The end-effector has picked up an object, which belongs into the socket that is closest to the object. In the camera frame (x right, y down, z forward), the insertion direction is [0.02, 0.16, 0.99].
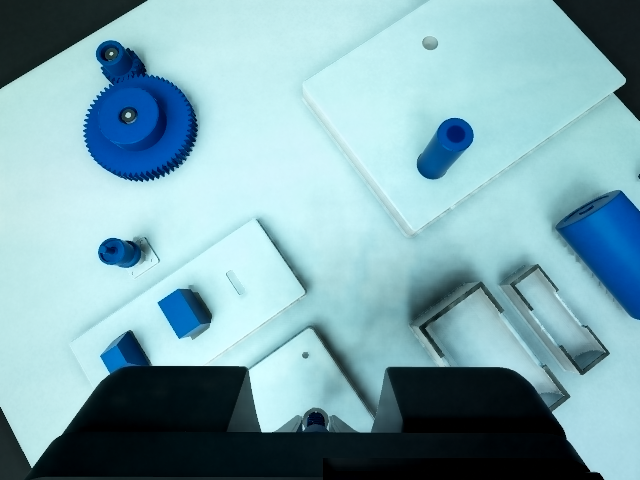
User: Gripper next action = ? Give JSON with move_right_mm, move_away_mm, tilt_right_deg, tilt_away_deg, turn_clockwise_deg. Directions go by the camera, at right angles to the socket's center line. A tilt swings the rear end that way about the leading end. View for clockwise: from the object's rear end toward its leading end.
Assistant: {"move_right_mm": 0.0, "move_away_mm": 3.8, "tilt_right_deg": -1, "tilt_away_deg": -3, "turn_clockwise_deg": 0}

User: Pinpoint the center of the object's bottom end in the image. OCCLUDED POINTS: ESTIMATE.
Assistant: (315, 421)

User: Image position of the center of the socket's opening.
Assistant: (315, 421)

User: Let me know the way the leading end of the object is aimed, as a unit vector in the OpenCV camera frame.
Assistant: [0.00, 0.12, 0.99]

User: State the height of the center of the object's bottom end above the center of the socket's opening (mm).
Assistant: 12.3 mm

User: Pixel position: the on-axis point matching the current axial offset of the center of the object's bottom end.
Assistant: (314, 429)

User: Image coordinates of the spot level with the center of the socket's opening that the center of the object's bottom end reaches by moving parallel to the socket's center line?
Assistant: (316, 413)

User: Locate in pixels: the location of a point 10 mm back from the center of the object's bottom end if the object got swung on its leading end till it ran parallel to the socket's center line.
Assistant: (315, 428)
